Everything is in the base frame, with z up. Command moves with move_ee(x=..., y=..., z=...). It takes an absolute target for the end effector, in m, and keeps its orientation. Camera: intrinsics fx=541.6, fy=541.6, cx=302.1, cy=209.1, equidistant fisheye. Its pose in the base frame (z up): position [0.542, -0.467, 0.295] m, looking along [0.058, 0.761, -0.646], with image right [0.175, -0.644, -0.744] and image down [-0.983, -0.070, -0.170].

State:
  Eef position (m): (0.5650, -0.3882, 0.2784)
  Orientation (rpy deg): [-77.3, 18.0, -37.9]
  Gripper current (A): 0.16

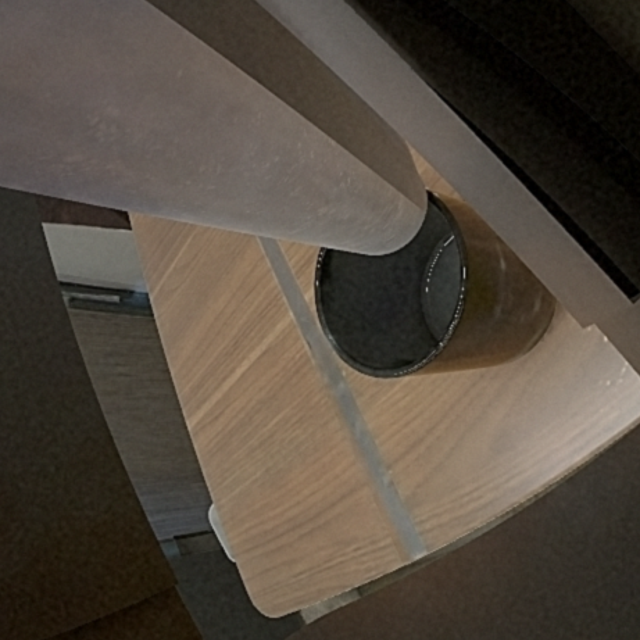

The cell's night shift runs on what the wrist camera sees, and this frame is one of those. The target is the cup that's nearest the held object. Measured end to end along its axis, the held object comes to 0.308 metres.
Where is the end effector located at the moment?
(0.5650, -0.3882, 0.2784)
